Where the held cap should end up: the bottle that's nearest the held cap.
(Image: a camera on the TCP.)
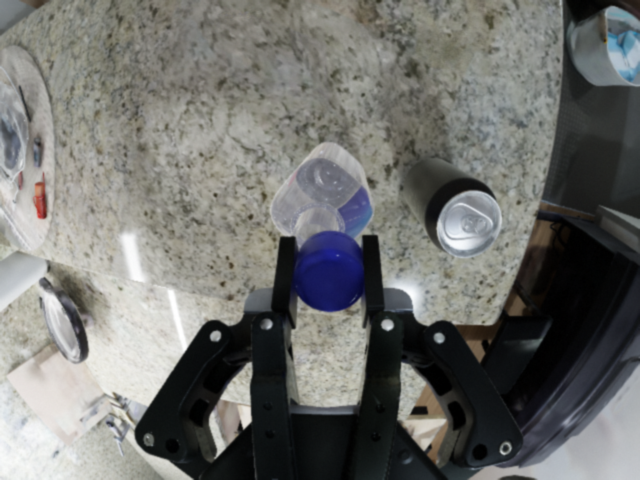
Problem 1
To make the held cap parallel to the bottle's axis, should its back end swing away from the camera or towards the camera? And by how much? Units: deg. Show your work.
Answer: Leading end at (330, 260)
20 mm back along its center line: (329, 283)
If it were straight, that would be at (328, 283)
The difference has a component of 1.0 px towards the camera
At about 2.01 px/mm, that's 1.0 / 2.01 = 0.5 mm
Its back end leans asin(0.5 / 20) = 1° that way, so its leading end points away from the camera
Answer: away, 1 deg
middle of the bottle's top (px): (313, 242)
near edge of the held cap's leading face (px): (336, 230)
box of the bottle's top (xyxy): [290, 220, 337, 263]
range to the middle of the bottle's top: 15.6 cm
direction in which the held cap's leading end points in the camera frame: [0.06, -0.40, 0.92]
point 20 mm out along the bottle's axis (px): (309, 260)
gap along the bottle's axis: 18.4 mm
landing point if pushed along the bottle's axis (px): (332, 244)
